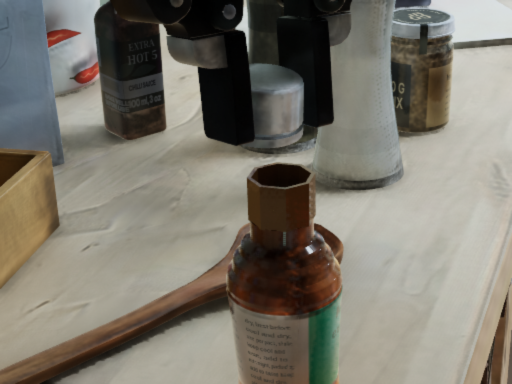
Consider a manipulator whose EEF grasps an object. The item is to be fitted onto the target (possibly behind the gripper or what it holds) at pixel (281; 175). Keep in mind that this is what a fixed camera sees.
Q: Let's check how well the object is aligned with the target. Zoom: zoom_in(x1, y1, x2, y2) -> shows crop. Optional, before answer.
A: zoom_in(140, 80, 330, 270)
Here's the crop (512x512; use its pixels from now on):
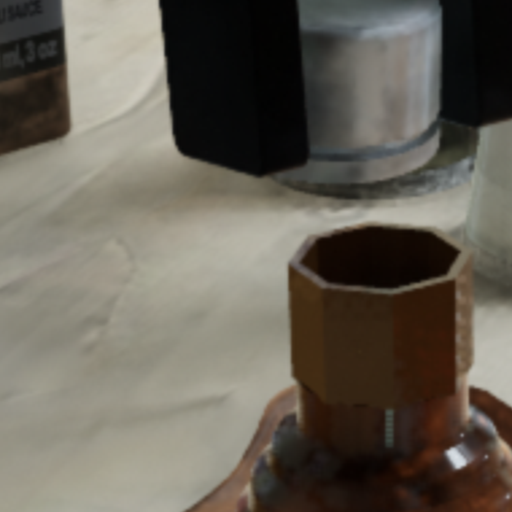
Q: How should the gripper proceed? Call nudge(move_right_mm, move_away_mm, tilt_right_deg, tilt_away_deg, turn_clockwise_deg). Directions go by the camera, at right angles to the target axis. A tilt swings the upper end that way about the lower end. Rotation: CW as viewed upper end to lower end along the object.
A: nudge(6.7, -3.7, -5, 4, 0)
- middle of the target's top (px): (379, 256)
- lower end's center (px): (325, 135)
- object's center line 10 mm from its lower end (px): (330, 64)
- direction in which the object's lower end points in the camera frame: [-0.06, 0.88, 0.47]
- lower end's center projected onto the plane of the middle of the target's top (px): (329, 246)
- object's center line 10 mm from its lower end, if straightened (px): (323, 63)
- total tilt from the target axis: 6°
